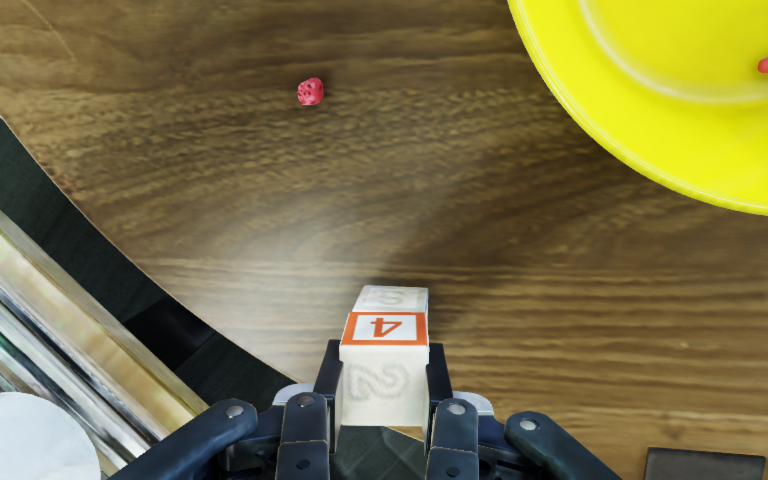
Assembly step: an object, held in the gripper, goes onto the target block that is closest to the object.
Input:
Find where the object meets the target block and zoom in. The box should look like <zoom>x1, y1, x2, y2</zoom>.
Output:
<zoom>330, 280, 470, 420</zoom>
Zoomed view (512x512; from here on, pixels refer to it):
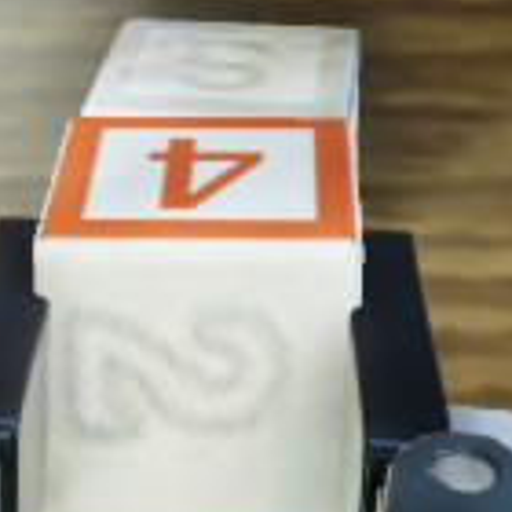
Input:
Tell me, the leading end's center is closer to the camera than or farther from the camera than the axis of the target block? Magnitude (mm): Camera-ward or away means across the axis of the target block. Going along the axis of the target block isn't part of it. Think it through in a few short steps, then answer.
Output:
Leading end at x=209, y=247, target block at x=210, y=240
Gap along the axis ≈ 2.4 mm
Pushed straight on, it lands at x=211, y=237
Its miss has a component of 2.6 px closer to the camera
Scale that way ≈ 8.59 px/mm
Offset = 2.6 / 8.59 = 0.3 mm
Answer: 0.3 mm closer
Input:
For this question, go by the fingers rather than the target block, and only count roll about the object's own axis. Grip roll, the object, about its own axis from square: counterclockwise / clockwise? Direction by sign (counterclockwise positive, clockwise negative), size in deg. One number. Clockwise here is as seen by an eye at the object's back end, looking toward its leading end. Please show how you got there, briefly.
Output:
Across its leading end, its midline runs from x=69, y=244 to x=348, y=250
Square in the fingers, that would run from x=69, y=240 to x=348, y=254
So it's rolled about 2° counterclockwise
Answer: 2
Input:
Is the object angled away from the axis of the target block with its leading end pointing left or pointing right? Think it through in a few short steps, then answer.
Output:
Leading end at x=209, y=247
20 mm back along its center line: x=202, y=339
If it were straight, that would be at x=184, y=334
The difference has a component of 18.6 px right
At about 10.44 px/mm, that's 18.6 / 10.44 = 1.8 mm
Its back end leans asin(1.8 / 20) = 5° that way, so its leading end points left
Answer: Left
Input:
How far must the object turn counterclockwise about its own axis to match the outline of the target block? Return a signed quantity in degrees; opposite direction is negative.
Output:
0
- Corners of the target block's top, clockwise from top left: x=76, y=106, x=347, y=119, x=342, y=371, x=79, y=355
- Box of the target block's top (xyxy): [76, 106, 347, 371]
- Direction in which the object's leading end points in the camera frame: [0.04, -0.24, 0.97]
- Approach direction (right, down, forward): [0.12, -0.22, 0.97]
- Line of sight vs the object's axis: 26 deg
